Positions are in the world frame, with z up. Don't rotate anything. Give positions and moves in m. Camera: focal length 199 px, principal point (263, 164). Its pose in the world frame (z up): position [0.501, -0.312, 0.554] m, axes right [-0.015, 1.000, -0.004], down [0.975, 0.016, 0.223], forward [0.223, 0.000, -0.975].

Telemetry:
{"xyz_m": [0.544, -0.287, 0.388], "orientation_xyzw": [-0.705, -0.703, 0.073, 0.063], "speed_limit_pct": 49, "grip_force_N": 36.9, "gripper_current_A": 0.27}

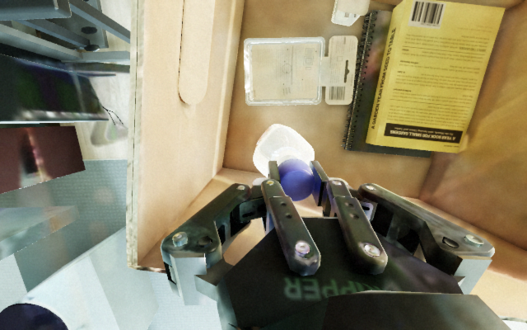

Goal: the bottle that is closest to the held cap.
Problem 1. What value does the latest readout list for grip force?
36.9 N

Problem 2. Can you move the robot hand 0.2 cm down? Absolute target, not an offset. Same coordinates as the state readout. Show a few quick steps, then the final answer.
Now at [0.544, -0.287, 0.388]
Move by [0.000, 0.000, -0.002]
x: 0.544 + 0.000 = 0.544
y: -0.287 + 0.000 = -0.287
z: 0.388 - 0.002 = 0.386
Answer: [0.544, -0.287, 0.386]

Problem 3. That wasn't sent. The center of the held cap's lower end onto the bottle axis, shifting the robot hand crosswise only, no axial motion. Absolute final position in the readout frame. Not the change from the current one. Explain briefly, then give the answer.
Now at [0.544, -0.287, 0.388]
Move by [-0.001, -0.001, 0.000]
x: 0.544 - 0.001 = 0.543
y: -0.287 - 0.001 = -0.288
z: 0.388 + 0.000 = 0.388
Answer: [0.543, -0.288, 0.388]
